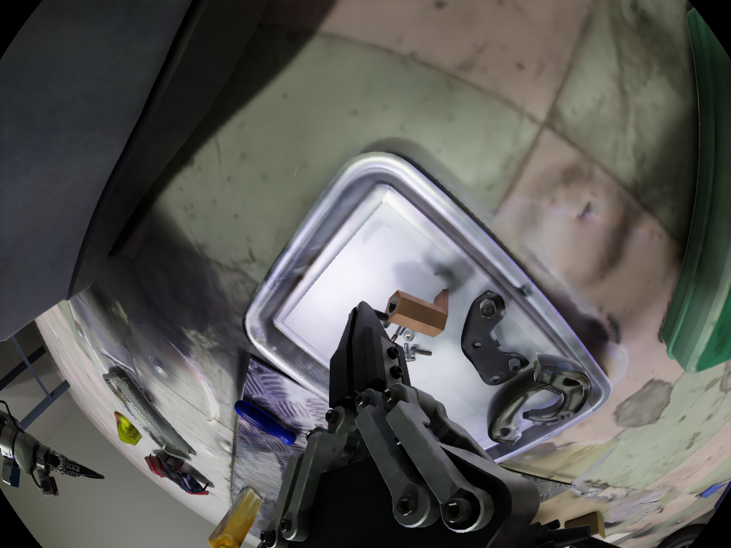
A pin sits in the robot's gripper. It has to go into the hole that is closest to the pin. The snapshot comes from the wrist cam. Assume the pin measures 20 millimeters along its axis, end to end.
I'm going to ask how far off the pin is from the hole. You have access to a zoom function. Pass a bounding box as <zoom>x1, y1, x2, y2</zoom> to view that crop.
<zoom>300, 280, 400, 380</zoom>
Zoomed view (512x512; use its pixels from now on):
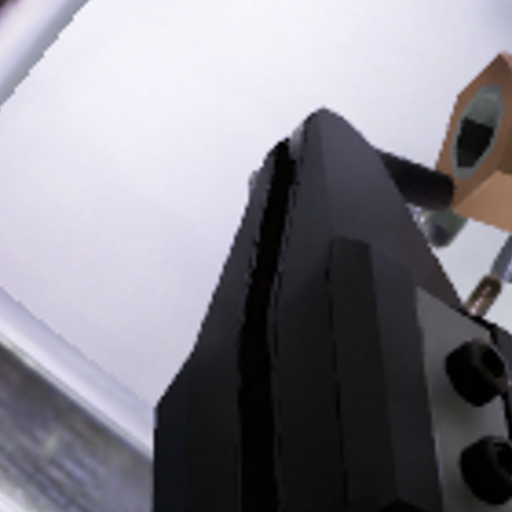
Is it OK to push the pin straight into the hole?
No. Swing the pin's back end 12.5° away from the camera, pivoting on its leading end. Shift the pin 8 mm up in the image and 5 mm away from the camera. Then guide it straight in.
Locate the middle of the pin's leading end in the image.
(442, 194)
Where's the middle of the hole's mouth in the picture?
(476, 130)
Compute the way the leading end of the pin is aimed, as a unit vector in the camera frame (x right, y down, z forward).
[0.79, 0.36, 0.49]
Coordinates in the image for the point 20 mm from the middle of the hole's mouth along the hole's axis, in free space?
(321, 70)
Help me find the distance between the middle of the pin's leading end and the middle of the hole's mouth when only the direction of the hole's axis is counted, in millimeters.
3 mm
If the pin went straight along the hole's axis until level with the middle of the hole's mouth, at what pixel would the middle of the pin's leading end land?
(467, 204)
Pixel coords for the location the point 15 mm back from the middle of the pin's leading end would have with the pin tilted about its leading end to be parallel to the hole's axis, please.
(322, 150)
